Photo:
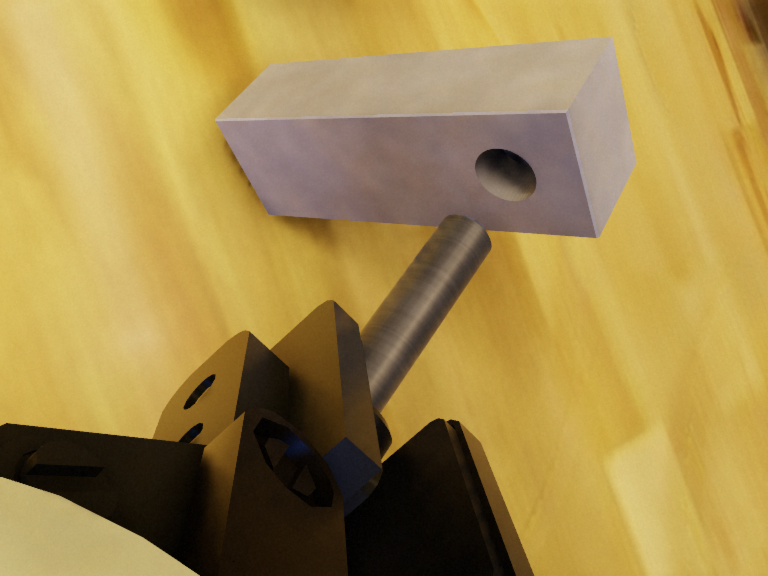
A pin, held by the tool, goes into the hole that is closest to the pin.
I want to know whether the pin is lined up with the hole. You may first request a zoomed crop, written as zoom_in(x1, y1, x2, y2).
zoom_in(310, 100, 670, 460)
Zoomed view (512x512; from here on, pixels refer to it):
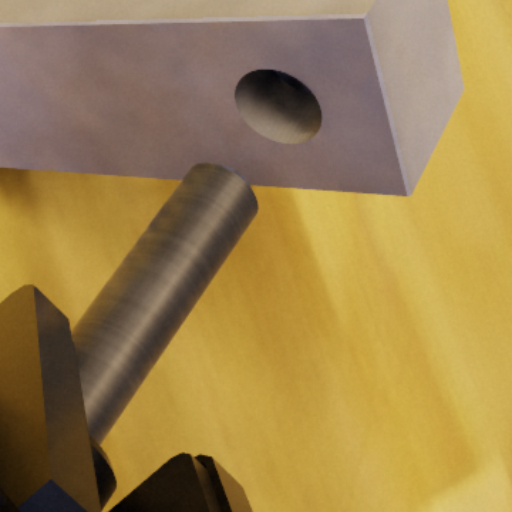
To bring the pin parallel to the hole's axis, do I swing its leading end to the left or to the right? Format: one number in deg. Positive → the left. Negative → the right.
+2
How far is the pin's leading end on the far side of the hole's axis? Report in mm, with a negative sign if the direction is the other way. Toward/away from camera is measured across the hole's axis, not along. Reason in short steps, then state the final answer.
Leading end at [227, 185], hole at [277, 107]
Gap along the axis ≈ 19.0 mm
Pushed straight in, it lands at [287, 91]
Its miss has a component of 19.1 px nearer to the camera
Scale that way ≈ 5.3 px/mm
Offset = 19.1 / 5.3 = 3.6 mm
Answer: -3.6
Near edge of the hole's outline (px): [296, 78]
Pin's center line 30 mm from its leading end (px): [99, 366]
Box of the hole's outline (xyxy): [234, 69, 322, 143]
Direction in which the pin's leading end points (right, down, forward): [0.53, -0.71, 0.46]
